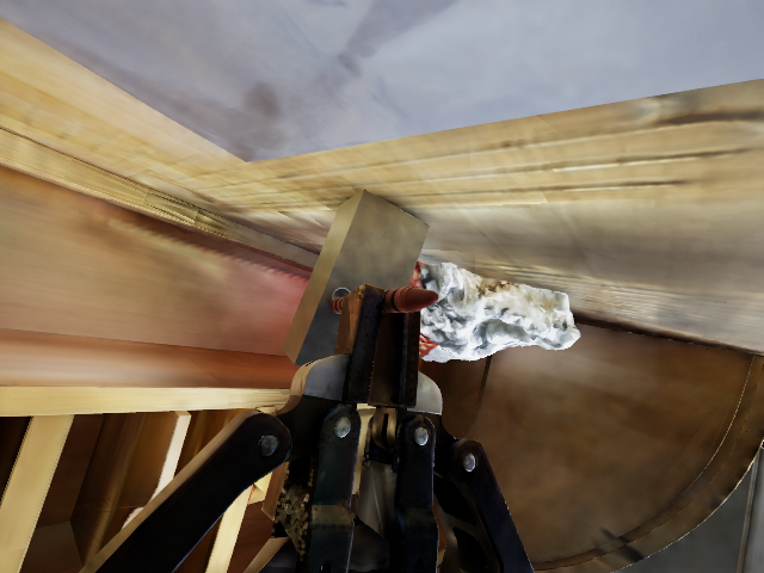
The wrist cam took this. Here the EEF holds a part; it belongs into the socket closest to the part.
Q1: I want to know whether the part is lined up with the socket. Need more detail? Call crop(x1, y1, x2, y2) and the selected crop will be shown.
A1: crop(290, 250, 410, 370)
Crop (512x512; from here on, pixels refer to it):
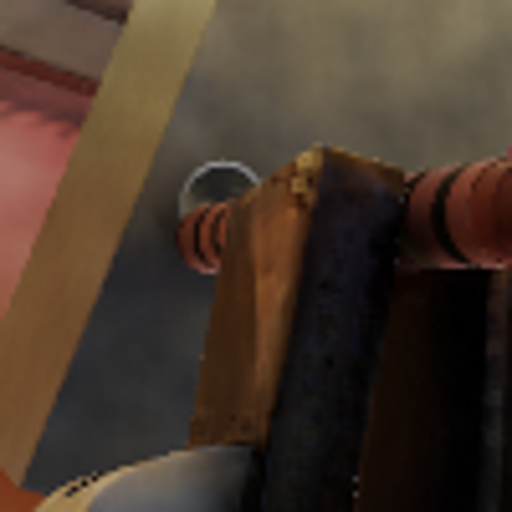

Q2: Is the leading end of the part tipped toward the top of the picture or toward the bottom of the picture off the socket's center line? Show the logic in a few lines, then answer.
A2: Leading end at (205, 239)
50 mm back along its center line: (385, 223)
If it were straight, that would be at (382, 279)
The difference has a component of 55.1 px toward the top of the picture
At about 11.78 px/mm, that's 55.1 / 11.78 = 4.7 mm
Its rear end leans asin(4.7 / 50) = 5° that way, so its leading end points toward the bottom of the picture
So: down

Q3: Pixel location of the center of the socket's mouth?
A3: (223, 205)

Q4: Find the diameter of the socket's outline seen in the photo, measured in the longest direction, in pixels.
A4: 79

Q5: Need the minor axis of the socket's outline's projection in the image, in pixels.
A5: 76

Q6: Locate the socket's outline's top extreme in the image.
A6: (230, 166)

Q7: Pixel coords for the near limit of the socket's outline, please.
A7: (185, 198)

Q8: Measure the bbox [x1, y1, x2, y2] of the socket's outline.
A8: [184, 166, 260, 244]

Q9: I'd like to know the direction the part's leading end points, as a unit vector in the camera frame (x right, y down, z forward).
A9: [-0.42, 0.08, 0.90]

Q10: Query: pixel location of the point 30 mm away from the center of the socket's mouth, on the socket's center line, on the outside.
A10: (317, 219)

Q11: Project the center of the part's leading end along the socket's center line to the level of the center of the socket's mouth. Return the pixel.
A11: (202, 238)
